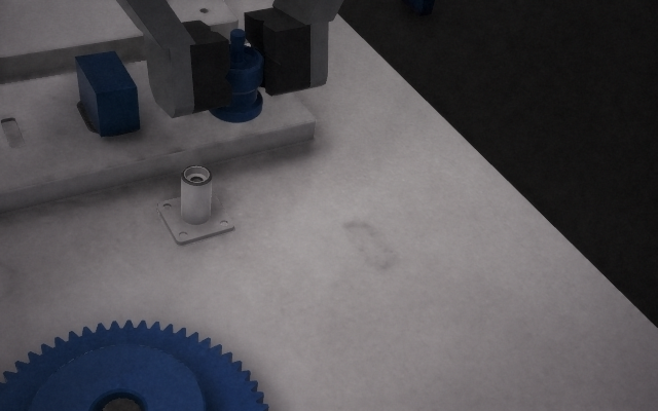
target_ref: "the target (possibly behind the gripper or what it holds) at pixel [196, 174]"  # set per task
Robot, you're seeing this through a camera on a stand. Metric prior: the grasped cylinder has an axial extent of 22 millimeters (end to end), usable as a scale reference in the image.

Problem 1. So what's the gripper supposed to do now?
Shift the grasped cylinder 9.3 mm left and 3.1 mm to the near side. Then push it straight on.

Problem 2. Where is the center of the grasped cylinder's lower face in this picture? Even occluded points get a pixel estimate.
[234, 107]

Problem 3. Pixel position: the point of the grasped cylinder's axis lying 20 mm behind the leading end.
[238, 39]

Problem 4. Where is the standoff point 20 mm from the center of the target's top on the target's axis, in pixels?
[197, 115]

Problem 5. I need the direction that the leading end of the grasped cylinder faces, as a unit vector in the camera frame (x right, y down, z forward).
[-0.13, 0.73, 0.67]

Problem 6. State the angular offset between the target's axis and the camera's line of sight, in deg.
49°

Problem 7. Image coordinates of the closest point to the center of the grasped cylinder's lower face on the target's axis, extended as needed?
[197, 112]

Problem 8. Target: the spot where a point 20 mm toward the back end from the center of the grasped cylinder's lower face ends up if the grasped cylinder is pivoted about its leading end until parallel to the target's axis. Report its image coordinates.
[238, 39]

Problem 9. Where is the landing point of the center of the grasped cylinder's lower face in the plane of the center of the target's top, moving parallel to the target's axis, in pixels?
[231, 168]
